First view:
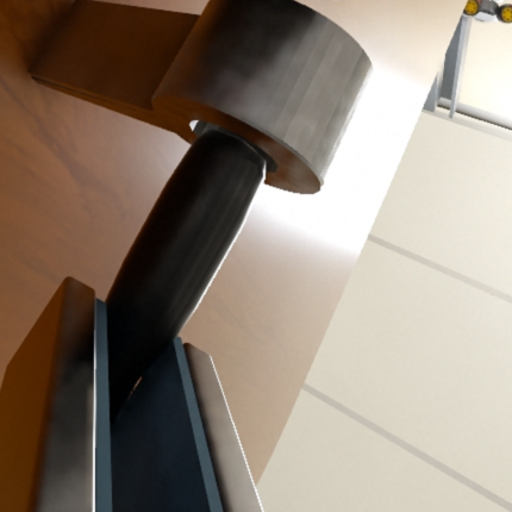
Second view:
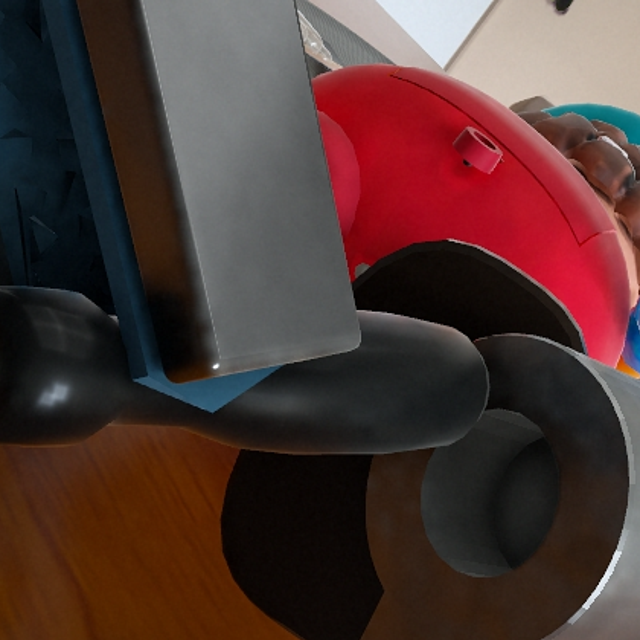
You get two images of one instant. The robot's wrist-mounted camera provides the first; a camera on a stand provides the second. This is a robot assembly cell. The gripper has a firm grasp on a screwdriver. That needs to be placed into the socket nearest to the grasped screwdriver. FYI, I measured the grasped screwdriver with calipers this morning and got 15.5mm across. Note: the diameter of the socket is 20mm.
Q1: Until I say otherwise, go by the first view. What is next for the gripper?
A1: Tilt the screwdriver's tail end 11 degrees towards the camera, pivoting on its leading end. Move the screwdriver 13.7 mm away from the camera. Then guide it straight in.
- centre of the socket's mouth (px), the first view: [233, 146]
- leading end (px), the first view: [240, 139]
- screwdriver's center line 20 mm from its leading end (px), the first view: [185, 237]
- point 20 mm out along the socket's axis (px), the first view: [186, 236]
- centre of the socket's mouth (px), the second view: [487, 492]
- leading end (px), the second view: [453, 386]
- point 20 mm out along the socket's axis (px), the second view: [378, 466]
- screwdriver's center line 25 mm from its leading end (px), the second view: [319, 380]
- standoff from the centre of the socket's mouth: 1.5 mm
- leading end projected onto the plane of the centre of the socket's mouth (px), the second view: [461, 389]
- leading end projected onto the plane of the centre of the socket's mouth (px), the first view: [244, 131]
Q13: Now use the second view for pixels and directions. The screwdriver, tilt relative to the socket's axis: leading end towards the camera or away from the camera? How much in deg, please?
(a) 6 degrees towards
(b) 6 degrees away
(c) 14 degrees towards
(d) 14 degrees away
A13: b
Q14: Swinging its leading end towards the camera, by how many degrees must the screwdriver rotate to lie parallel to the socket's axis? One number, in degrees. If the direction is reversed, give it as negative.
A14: +6
